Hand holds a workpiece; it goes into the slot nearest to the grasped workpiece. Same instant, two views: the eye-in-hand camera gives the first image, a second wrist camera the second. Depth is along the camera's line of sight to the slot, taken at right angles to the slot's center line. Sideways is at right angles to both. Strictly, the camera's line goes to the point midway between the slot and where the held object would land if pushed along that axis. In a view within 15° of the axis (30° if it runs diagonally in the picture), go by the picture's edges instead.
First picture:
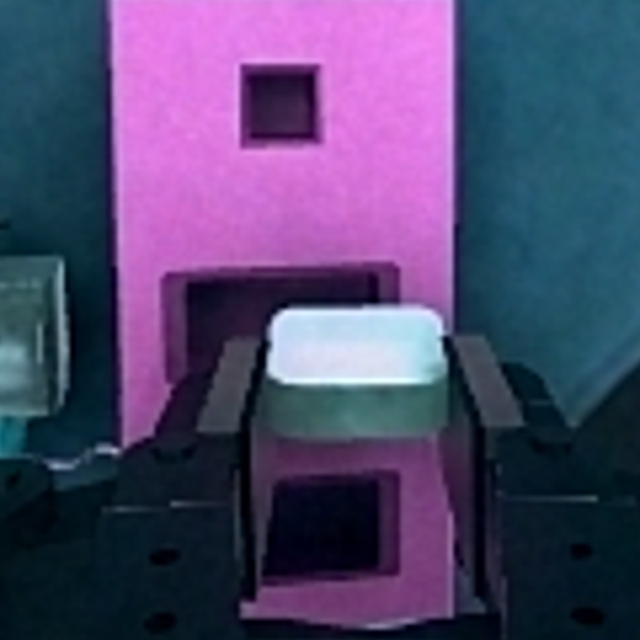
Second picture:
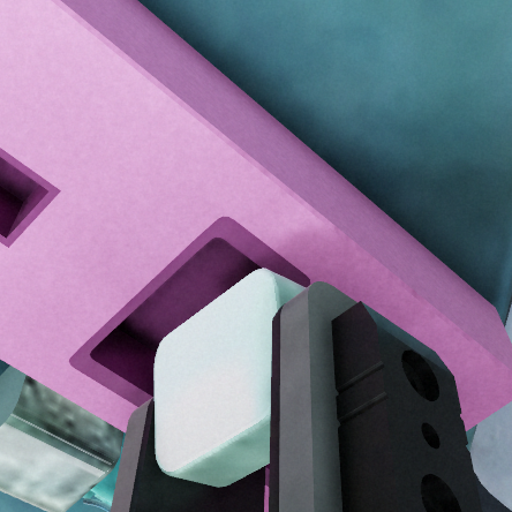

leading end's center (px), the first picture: (355, 334)
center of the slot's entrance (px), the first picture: (284, 322)
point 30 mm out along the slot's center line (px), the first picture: (307, 376)
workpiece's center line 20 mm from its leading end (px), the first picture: (356, 403)
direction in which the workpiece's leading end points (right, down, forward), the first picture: [0.03, -0.33, 0.94]
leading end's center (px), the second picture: (231, 316)
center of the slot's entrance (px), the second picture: (185, 323)
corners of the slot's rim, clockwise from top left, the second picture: (86, 355), (216, 233), (290, 289), (159, 400)
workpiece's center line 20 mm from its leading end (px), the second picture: (240, 444)
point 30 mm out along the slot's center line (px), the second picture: (171, 474)
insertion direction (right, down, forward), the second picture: [-0.02, -0.52, 0.86]
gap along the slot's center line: 8 mm
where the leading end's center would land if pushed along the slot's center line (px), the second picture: (232, 285)
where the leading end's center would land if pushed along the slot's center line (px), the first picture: (347, 322)

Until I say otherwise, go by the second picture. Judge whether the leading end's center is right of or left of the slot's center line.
right

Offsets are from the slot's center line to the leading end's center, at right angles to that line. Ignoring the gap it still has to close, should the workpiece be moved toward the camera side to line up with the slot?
No

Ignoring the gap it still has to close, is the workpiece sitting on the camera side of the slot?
Yes

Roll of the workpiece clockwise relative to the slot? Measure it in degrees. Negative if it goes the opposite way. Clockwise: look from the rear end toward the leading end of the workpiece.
-2

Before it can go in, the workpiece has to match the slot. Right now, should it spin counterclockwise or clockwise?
clockwise

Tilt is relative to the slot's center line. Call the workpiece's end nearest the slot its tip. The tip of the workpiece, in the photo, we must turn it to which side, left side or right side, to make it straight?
right

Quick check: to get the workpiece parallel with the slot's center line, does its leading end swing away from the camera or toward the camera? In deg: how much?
away, 16°
